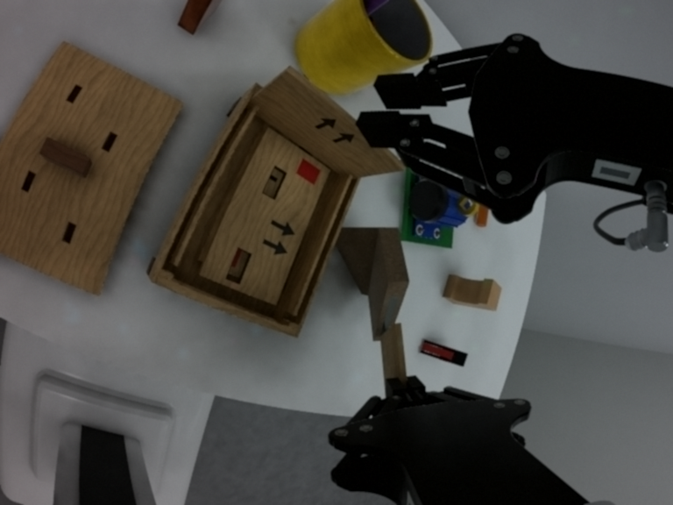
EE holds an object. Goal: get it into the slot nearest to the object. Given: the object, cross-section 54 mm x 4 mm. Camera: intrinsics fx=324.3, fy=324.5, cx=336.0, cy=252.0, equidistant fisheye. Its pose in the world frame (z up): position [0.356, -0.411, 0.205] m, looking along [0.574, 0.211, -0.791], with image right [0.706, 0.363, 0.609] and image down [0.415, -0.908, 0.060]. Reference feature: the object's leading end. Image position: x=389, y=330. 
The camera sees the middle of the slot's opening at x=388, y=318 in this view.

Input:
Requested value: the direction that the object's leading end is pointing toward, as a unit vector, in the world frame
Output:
[-0.20, 0.89, -0.40]
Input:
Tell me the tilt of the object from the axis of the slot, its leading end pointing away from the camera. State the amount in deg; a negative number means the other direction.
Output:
-15
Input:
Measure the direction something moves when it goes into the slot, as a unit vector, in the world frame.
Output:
[0.00, 0.82, -0.57]
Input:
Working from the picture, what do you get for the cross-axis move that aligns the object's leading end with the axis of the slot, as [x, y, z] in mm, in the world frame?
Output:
[0.4, 0.0, 0.1]
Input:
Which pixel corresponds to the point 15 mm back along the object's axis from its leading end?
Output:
x=391, y=352
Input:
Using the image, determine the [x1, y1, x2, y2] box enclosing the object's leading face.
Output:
[379, 322, 401, 336]
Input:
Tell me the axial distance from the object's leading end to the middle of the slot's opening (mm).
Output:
8.9 mm
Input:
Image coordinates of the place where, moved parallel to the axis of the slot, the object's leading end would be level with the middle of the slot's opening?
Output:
x=387, y=318
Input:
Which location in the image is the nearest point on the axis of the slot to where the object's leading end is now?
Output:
x=389, y=330
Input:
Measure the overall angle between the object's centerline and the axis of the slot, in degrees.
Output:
16°
